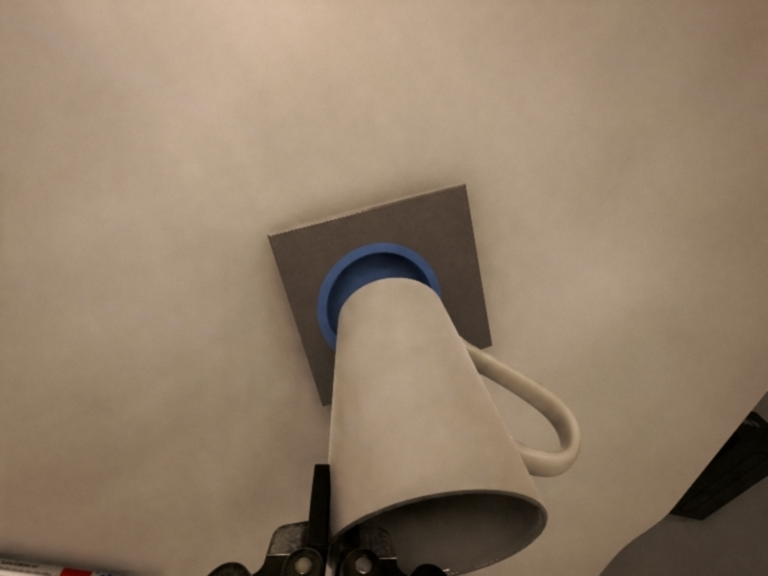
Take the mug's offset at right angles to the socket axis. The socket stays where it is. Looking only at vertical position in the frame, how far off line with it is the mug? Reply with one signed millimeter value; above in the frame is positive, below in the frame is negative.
-5.6 mm
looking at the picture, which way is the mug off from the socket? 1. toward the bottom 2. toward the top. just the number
1
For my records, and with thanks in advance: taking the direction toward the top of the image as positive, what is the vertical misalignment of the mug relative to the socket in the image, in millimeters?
-5.6 mm
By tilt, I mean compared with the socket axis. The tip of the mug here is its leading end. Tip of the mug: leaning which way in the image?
Right
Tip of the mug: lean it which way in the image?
Left
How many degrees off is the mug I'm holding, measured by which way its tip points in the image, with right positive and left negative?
7°
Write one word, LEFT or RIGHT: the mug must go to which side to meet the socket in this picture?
LEFT
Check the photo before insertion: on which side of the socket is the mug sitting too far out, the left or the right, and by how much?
The right, 2.6 mm
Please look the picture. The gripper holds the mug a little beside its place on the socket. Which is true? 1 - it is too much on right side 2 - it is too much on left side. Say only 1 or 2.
1
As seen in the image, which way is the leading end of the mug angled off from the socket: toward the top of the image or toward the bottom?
top
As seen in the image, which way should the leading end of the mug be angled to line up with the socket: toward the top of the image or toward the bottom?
bottom
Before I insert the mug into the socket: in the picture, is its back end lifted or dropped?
Dropped
